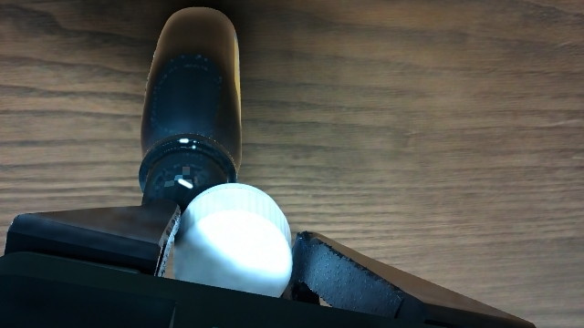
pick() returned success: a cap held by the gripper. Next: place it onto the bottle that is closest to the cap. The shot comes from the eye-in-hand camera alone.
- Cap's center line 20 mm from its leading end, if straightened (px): (232, 282)
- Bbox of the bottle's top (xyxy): [141, 174, 227, 243]
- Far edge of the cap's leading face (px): (229, 278)
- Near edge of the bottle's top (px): (185, 174)
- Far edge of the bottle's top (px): (183, 243)
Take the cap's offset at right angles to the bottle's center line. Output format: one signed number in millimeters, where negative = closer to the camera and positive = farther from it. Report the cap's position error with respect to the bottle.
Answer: 0.7
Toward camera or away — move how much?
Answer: 0.7 mm toward the camera.
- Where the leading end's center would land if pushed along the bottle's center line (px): (233, 214)
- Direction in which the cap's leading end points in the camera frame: [-0.09, -0.32, 0.94]
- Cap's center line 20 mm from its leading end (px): (233, 266)
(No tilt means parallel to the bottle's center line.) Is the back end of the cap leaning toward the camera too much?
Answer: Yes
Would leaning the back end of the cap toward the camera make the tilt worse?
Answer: Yes
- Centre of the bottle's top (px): (184, 210)
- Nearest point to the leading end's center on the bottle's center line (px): (182, 227)
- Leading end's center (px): (233, 231)
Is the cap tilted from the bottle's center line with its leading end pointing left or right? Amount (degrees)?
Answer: Right, 1°
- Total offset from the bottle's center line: 13.7 mm
